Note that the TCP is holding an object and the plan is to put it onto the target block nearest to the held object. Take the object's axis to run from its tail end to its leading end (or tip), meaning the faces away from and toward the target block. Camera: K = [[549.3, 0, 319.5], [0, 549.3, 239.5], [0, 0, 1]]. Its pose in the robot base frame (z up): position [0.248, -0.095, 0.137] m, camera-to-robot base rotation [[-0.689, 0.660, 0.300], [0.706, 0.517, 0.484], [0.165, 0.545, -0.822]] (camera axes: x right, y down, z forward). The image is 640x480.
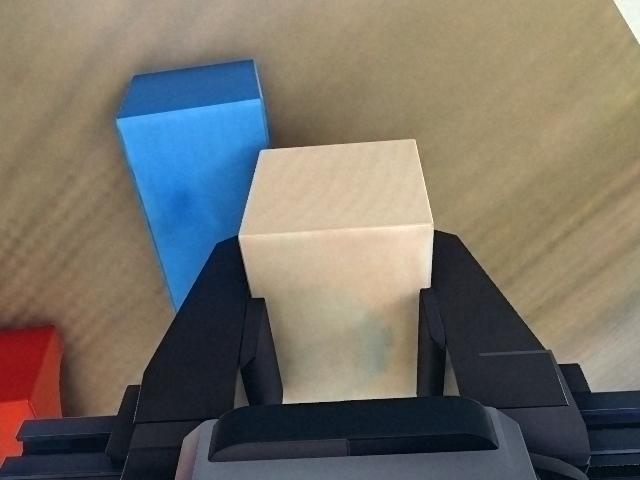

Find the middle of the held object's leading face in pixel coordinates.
[346, 264]
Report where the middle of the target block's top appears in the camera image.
[217, 232]
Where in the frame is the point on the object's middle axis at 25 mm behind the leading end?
[348, 349]
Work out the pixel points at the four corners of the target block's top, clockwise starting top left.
[112, 118], [264, 96], [296, 317], [181, 337]
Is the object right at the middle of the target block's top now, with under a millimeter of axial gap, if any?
no
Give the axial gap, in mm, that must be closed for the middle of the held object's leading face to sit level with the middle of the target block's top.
9.6 mm
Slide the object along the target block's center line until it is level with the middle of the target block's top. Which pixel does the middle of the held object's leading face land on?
[338, 241]
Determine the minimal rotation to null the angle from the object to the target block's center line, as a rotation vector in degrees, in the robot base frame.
[-5, -10, 0]
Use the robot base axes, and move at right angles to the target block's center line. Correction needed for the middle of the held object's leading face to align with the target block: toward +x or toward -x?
+x
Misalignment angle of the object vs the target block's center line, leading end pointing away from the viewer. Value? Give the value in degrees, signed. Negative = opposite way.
-2.6
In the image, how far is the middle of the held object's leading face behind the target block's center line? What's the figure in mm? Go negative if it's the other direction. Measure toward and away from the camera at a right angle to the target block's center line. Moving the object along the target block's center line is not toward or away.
9.0
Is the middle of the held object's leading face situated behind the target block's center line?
yes
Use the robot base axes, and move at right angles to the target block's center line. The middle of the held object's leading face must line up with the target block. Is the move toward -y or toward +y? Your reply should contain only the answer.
-y
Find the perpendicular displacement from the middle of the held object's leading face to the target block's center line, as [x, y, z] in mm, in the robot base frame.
[15.5, -24.1, 0.0]
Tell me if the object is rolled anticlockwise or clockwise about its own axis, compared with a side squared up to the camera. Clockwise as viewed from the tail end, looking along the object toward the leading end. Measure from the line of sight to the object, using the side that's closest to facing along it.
anticlockwise
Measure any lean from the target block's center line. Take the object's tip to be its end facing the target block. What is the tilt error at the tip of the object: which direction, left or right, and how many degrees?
Right, 10.9°
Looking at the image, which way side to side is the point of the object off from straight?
Right
